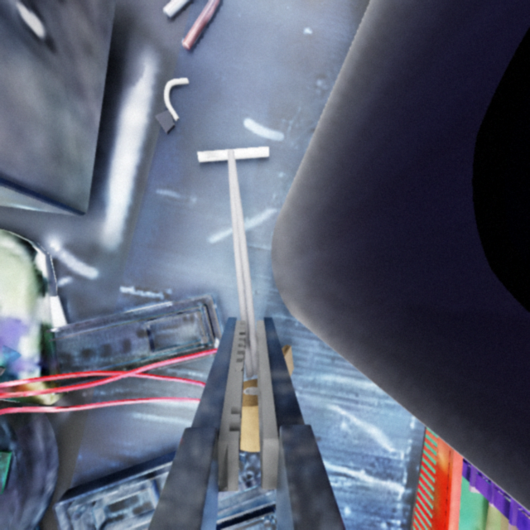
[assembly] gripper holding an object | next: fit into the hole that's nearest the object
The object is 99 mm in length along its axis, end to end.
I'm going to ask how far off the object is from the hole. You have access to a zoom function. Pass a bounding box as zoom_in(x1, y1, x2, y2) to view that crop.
zoom_in(180, 300, 300, 420)
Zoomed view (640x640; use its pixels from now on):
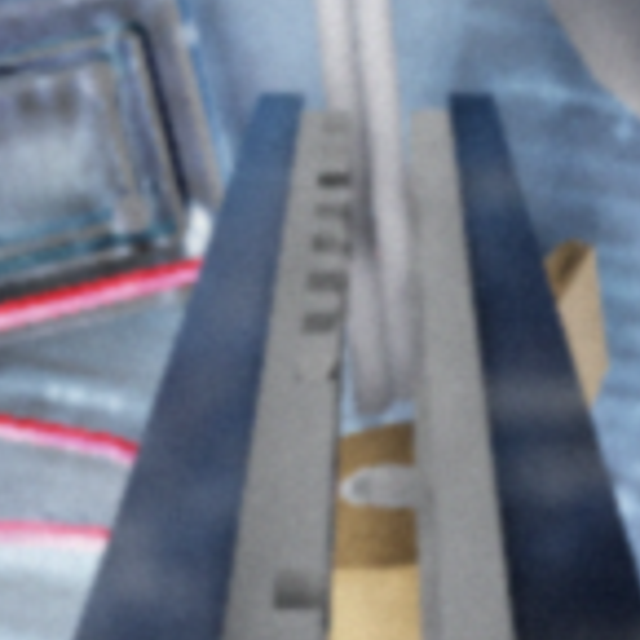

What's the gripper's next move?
Move the object 7.7 mm towards the camera. Then slide it straight in.

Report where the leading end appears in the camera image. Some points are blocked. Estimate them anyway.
(392, 408)

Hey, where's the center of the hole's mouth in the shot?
(401, 485)

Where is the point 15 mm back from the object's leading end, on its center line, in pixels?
(373, 214)

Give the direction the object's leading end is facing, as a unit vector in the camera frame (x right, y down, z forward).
[0.11, 0.99, -0.08]

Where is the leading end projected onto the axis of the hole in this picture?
(398, 452)

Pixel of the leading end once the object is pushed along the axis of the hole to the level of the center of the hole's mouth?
(395, 438)
